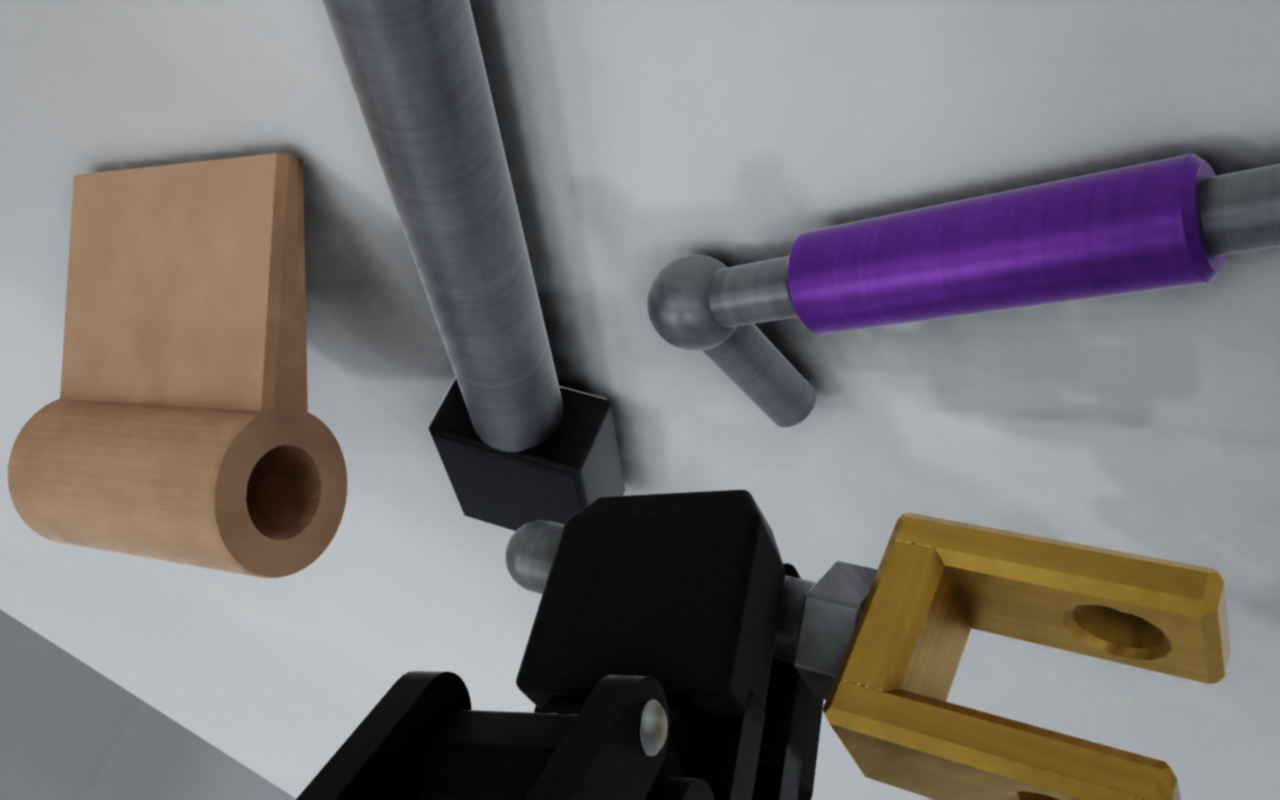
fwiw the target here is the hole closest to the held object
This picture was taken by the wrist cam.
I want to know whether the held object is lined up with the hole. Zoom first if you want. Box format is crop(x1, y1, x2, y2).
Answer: crop(170, 310, 630, 770)
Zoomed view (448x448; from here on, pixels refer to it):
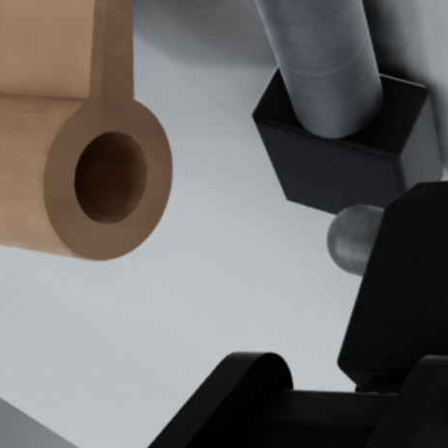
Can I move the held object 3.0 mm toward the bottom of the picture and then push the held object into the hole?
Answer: Not yet. That move goes the wrong way. Tilt the held object's rear end 5° toward the top of the picture and 2° further from the camera, pivoting on its leading end. Shift the held object 3.0 mm toward the top of the picture. Then push it straight in.
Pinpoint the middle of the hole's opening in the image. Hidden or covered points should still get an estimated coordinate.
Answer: [111, 177]
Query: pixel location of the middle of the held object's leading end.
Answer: [335, 233]
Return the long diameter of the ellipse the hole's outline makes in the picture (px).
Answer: 94
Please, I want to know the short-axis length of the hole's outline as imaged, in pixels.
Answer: 72
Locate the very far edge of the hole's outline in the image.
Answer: [146, 182]
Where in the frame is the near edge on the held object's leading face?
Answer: [317, 231]
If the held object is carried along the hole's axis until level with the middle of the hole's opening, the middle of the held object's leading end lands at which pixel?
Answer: [106, 203]
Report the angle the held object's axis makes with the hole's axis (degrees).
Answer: 6
